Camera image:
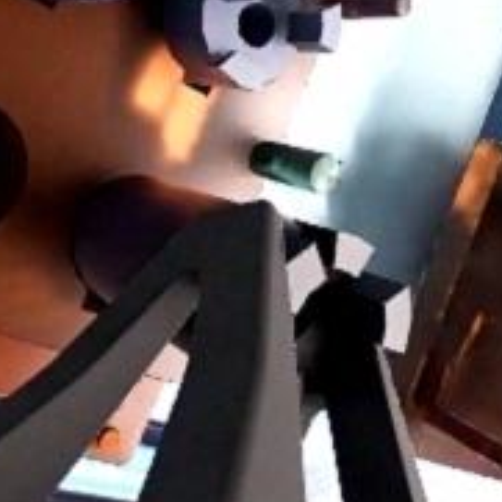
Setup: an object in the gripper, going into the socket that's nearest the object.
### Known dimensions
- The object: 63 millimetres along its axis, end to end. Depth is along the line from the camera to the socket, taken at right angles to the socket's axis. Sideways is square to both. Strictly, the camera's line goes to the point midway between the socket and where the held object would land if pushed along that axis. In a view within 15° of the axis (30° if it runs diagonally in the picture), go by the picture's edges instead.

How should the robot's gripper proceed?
Swing the object's tail end 2° toward the bottom of the picture, pivoting on its leading end. Shift the object 2.1 mm toward the bottom of the picture and 3.5 mm further from the camera. Then slide it straight in.
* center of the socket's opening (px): (127, 246)
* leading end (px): (133, 239)
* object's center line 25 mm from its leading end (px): (195, 267)
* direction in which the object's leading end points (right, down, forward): [-0.50, -0.08, 0.86]
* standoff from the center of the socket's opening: 6.6 mm
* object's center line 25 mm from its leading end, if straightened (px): (194, 273)
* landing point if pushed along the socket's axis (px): (120, 231)
